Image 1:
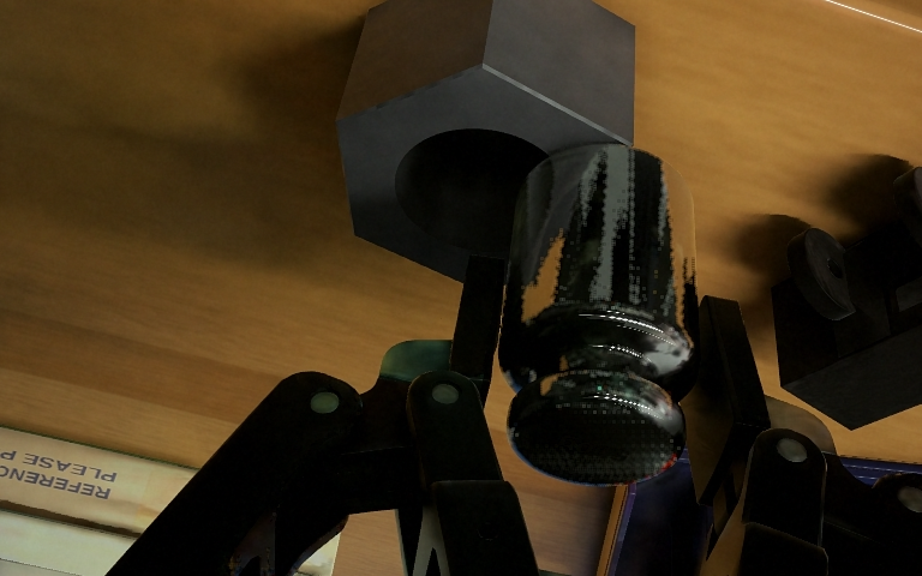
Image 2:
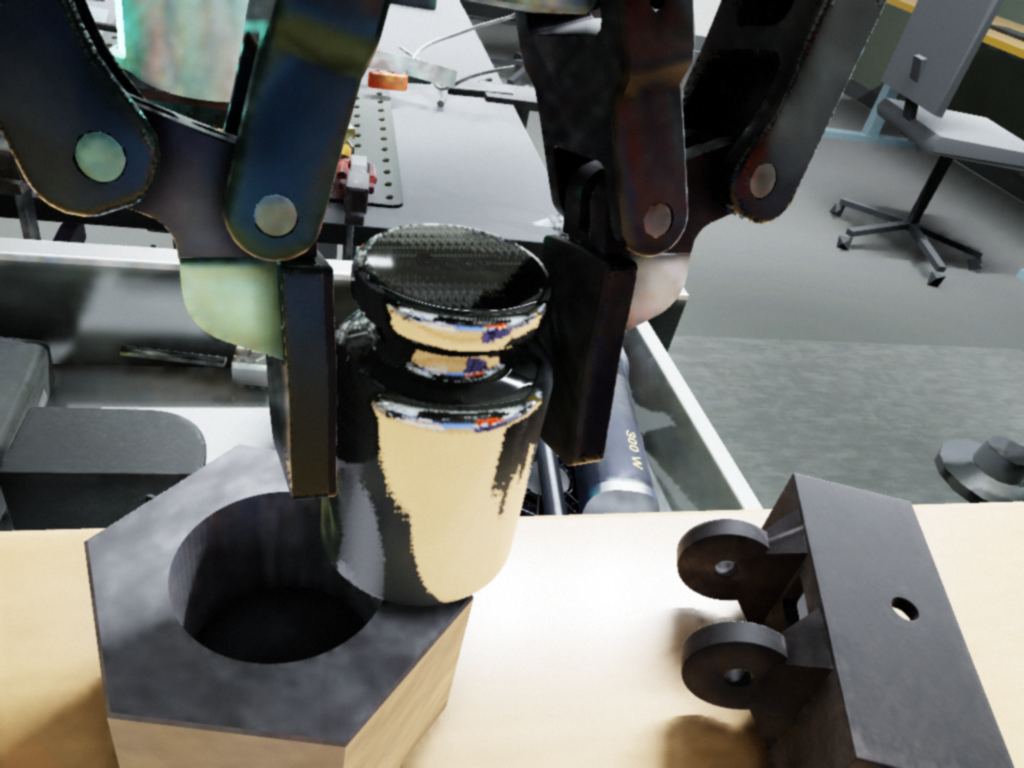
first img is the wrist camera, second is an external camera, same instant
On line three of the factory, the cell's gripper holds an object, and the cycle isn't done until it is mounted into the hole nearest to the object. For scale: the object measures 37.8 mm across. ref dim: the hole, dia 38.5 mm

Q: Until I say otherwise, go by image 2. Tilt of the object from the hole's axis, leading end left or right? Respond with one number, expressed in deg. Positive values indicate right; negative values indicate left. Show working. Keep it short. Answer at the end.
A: Leading end at (417, 530)
50 mm back along its center line: (449, 317)
If it were straight, that would be at (452, 321)
The difference has a component of 3.3 px left
At about 6.22 px/mm, that's 3.3 / 6.22 = 0.5 mm
Its tail end leans asin(0.5 / 50) = 1° that way, so its leading end points right
Answer: 1
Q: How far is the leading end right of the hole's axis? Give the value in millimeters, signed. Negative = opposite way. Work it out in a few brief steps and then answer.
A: Leading end at (417, 530), hole at (283, 568)
Gap along the axis ≈ 0.6 mm
Pushed straight in, it lands at (417, 532)
Its miss has a component of 130.2 px right
Scale that way ≈ 5.32 px/mm
Offset = 130.2 / 5.32 = 24.5 mm
Answer: 24.5
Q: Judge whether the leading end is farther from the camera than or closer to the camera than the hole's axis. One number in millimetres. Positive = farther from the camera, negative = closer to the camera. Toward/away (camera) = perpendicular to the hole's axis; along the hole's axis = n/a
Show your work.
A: Image 2: leading end at (417, 530), hole at (283, 568)
Image 1: leading end at (603, 206), hole at (481, 194)
Let g be the gap along the axis, d the offset away from image 2's camera, and s the offset to the right in image 2
s ≈ 24.5 mm
In image 2 it looks 5.8 mm out along the axis: 0.62 g + 0.78 d - 0.1 s = 5.8
In image 1 it looks -1.4 mm out along the axis: 0.73 g - 0.65 d + 0.2 s = -1.4
Solving: g = 0.5 mm, d = 10.2 mm
Answer: 10.2
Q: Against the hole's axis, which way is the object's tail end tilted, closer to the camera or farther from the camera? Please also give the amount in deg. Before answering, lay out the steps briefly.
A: If it were straight, the object would be seen about 42° from end-on
It's seen about 43° from end-on
Its tail end leans 43 - 42 = 1° farther from the camera, so its leading end points closer to the camera
Answer: 1° farther
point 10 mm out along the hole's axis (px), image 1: (476, 228)
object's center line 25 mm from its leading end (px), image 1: (600, 295)
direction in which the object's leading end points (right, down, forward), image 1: [0.12, -0.77, 0.63]
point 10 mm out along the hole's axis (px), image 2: (283, 532)
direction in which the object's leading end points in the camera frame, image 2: [-0.17, 0.80, 0.57]
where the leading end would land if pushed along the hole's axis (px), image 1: (603, 204)
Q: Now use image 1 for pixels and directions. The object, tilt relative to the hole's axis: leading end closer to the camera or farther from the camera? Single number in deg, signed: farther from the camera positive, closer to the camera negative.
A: 2
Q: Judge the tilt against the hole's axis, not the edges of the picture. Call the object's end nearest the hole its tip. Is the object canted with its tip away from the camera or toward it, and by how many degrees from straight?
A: Tip away from the camera, 2°
